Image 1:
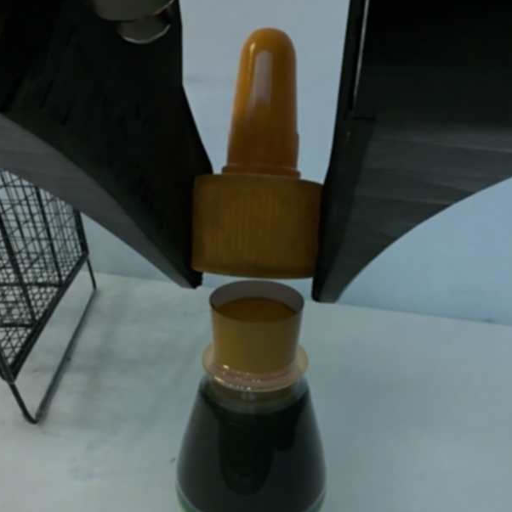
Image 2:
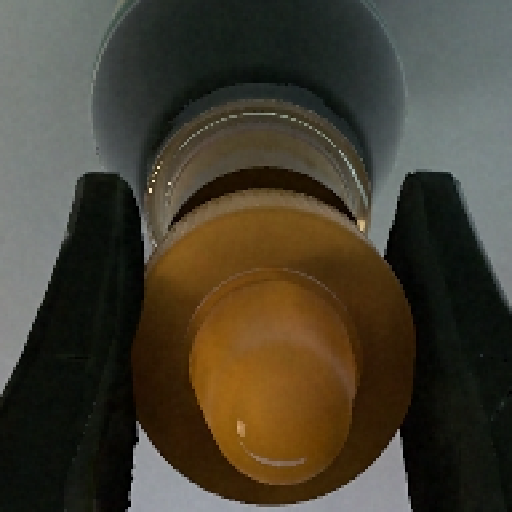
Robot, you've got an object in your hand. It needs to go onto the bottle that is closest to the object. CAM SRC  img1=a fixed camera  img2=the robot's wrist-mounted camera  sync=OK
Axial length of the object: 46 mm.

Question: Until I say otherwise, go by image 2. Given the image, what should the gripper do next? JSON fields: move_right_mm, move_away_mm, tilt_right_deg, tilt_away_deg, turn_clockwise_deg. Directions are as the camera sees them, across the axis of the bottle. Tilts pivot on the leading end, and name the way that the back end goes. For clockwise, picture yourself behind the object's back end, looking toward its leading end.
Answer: {"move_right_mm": 0.4, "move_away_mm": -3.2, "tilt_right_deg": -1, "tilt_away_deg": 16, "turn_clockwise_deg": 0}
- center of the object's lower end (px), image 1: (254, 270)
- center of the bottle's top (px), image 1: (256, 299)
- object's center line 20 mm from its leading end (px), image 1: (260, 178)
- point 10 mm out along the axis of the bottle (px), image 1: (257, 262)
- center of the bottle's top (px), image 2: (263, 265)
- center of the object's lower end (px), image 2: (265, 323)
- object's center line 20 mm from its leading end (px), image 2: (271, 358)
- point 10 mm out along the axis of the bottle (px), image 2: (267, 300)
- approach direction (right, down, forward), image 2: [-0.02, -0.22, 0.98]
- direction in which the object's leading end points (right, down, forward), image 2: [-0.01, 0.06, 1.00]
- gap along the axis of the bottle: 9.2 mm
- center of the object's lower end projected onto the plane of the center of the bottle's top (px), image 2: (262, 289)
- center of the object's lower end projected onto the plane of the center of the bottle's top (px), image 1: (254, 304)
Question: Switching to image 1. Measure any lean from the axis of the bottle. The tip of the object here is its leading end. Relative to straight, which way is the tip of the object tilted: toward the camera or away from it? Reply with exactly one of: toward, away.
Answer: toward
